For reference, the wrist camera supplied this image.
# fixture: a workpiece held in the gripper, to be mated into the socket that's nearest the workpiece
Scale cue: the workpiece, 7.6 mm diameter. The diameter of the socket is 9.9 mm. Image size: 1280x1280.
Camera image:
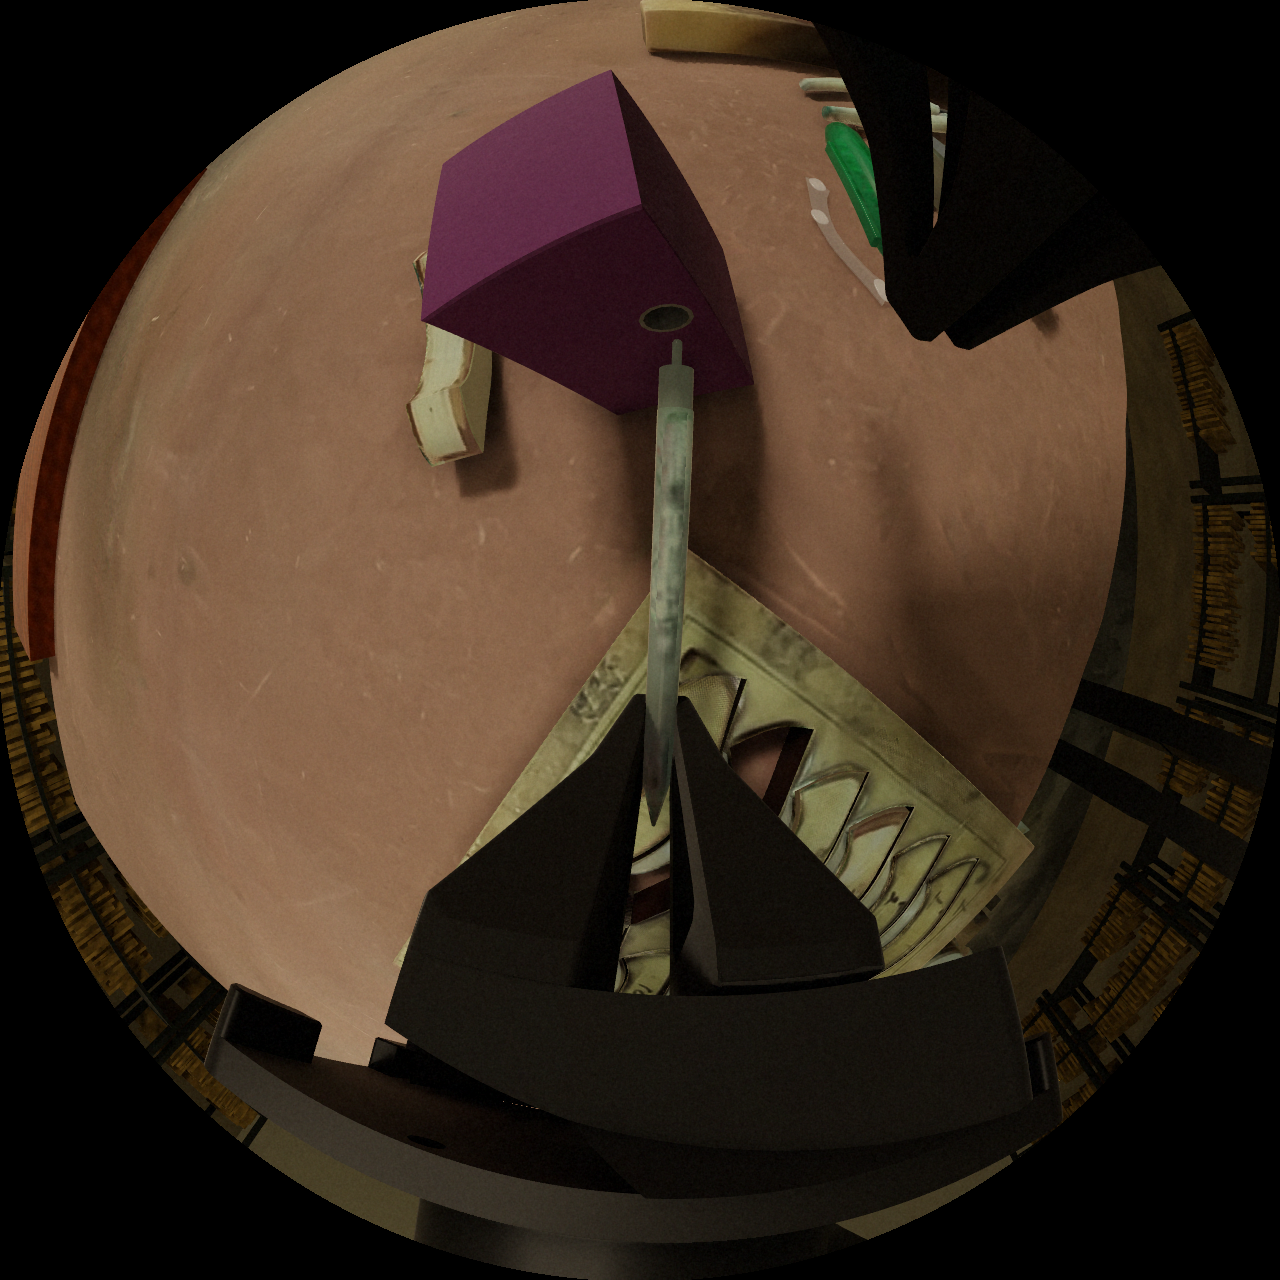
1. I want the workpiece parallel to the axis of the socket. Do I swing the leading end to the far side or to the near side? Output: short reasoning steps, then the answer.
If it were straight, the workpiece would be seen about 60° from end-on
It's seen about 68° from end-on
Its back end leans 68 - 60 = 8° to the far side, so its leading end points to the near side
So: Far side
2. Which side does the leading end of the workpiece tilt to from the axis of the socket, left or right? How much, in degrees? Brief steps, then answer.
Leading end at [677, 339]
50 mm back along its center line: [668, 567]
If it were straight, that would be at [708, 569]
The difference has a component of 40.9 px left
At about 4.9 px/mm, that's 40.9 / 4.9 = 8.3 mm
Its back end leans asin(8.3 / 50) = 10° that way, so its leading end points right
So: Right, 10 degrees
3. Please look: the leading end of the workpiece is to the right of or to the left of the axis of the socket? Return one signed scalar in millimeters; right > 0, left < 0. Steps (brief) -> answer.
Leading end at [677, 339], socket at [666, 318]
Gap along the axis ≈ 6.0 mm
Pushed straight in, it lands at [673, 317]
Its miss has a component of 7.4 px right
Scale that way ≈ 4.65 px/mm
Offset = 7.4 / 4.65 = 1.6 mm
So: 1.6
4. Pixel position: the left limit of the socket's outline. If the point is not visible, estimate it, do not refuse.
[643, 321]
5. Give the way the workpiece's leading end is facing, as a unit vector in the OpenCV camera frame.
[0.04, -0.95, -0.30]
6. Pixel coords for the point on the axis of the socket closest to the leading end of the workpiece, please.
[670, 340]
